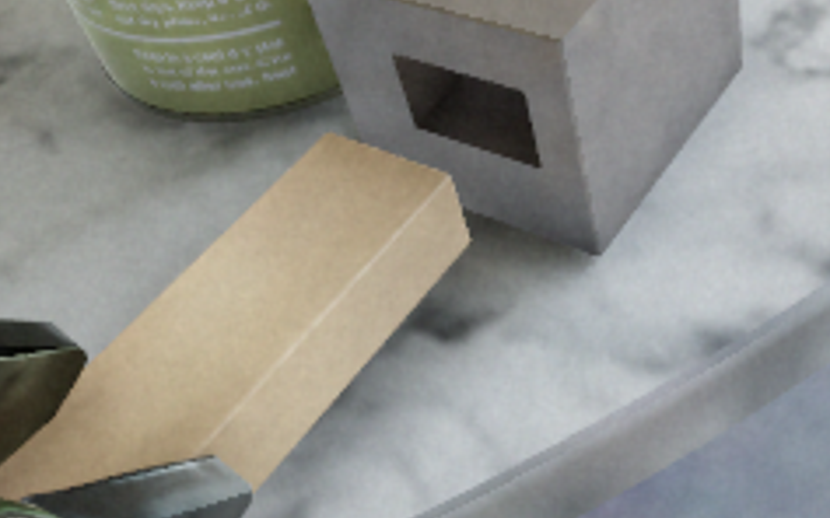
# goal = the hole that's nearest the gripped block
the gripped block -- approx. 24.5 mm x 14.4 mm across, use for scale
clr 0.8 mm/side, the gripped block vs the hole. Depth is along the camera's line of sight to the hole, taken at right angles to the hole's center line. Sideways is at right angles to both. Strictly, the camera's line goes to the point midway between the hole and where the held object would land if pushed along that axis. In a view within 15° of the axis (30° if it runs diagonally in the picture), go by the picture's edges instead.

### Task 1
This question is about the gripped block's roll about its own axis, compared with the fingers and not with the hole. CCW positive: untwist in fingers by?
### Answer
-20.2°
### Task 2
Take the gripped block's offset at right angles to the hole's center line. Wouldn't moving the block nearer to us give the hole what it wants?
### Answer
Yes
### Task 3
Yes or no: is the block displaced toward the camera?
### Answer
No
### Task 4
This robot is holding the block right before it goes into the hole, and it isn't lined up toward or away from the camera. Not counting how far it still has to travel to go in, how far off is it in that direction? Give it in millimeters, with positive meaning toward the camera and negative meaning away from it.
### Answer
-1.8 mm
